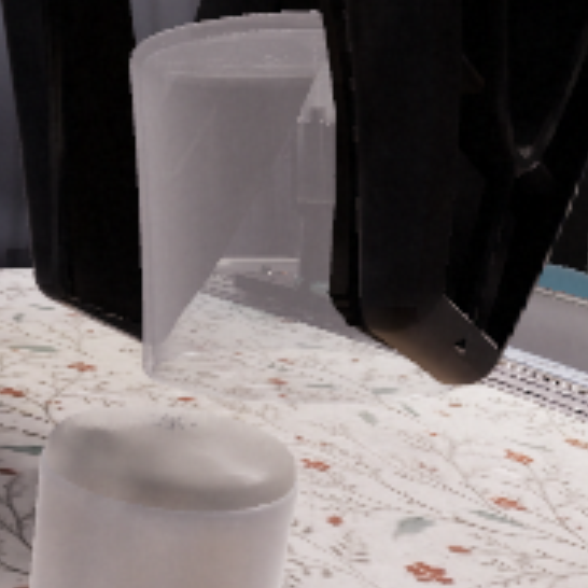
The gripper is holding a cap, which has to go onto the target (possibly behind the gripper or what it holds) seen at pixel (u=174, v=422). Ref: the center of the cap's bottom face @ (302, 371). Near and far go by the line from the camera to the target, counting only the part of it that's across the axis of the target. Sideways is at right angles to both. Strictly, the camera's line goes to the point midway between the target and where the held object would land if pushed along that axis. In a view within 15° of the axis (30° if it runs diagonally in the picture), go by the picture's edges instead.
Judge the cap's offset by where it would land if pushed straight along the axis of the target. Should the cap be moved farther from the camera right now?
Yes

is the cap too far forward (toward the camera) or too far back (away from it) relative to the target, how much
too far forward, 4.8 mm

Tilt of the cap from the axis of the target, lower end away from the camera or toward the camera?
Toward

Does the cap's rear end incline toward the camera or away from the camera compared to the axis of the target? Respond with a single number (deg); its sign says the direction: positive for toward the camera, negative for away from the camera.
-3

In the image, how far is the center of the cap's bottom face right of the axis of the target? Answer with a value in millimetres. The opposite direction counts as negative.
10.4

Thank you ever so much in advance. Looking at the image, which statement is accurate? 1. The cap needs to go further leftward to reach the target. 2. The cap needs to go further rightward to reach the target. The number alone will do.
1

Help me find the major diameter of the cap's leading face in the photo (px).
318 px

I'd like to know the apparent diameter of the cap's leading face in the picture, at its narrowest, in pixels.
55 px

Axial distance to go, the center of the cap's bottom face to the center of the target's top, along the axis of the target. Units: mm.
6.8 mm

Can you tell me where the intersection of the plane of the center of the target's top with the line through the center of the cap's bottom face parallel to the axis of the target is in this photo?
(292, 454)

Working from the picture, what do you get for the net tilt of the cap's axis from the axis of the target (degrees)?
7°
